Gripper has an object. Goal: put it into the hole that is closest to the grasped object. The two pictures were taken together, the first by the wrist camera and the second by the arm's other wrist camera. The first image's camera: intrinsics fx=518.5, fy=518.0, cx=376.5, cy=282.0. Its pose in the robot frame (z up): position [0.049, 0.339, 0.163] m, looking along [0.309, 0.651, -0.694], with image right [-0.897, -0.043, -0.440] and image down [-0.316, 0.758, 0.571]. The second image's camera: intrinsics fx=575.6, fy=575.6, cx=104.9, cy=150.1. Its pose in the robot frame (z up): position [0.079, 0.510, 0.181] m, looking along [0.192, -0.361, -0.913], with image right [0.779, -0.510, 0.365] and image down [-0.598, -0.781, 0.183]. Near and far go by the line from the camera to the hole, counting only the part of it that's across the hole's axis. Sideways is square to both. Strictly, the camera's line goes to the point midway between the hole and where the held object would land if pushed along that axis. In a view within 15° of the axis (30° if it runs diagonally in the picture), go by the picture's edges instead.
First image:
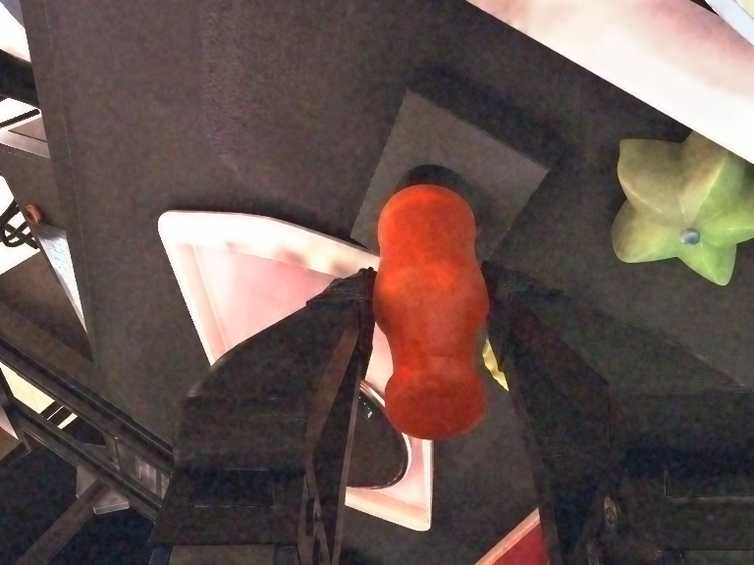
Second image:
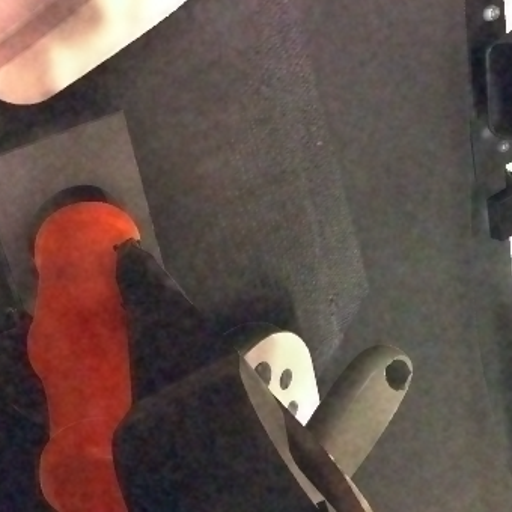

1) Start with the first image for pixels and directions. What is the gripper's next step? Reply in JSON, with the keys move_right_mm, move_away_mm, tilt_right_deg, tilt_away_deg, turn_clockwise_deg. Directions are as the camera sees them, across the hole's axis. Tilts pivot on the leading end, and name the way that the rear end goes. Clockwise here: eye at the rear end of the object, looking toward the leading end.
{"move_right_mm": 0.0, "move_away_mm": -0.7, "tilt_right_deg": -20, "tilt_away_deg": 13, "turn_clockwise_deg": 0}
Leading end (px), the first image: (426,223)
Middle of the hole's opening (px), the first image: (437,208)
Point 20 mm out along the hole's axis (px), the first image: (413,240)
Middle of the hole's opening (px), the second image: (78,234)
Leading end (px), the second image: (87,241)
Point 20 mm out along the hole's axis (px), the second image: (101,257)
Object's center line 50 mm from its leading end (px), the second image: (93,379)
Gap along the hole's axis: 9 mm
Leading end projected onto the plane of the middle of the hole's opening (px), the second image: (77,231)
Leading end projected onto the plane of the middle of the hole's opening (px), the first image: (436,210)

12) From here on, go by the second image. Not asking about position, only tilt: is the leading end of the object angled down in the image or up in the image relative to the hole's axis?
Up

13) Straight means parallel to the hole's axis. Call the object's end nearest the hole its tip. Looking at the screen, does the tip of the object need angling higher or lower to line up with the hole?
Lower
